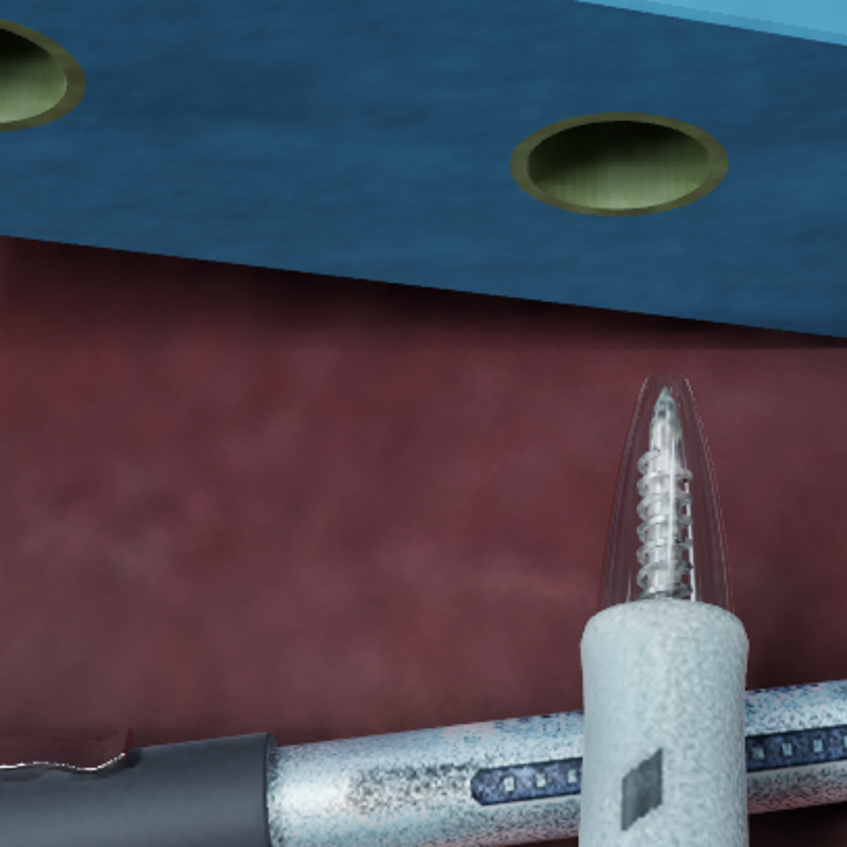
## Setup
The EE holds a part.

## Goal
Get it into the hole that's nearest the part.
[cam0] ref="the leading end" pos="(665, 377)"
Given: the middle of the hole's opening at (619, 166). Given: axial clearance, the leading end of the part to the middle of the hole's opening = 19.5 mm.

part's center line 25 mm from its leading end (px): (665, 742)
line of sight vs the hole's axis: 61.5°
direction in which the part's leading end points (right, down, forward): [-0.01, -0.88, 0.48]
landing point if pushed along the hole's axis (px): (659, 129)
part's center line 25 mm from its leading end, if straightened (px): (673, 743)

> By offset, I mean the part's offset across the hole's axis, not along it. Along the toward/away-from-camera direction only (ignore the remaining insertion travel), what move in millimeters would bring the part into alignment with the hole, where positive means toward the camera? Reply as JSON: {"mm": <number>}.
{"mm": -5.6}

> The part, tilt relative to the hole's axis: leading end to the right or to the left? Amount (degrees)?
right, 1.2°

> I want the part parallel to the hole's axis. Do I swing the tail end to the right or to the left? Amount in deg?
right, 1.2°

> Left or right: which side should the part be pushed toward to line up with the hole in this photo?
left

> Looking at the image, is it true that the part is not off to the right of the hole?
No
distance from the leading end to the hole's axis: 0.0064 m
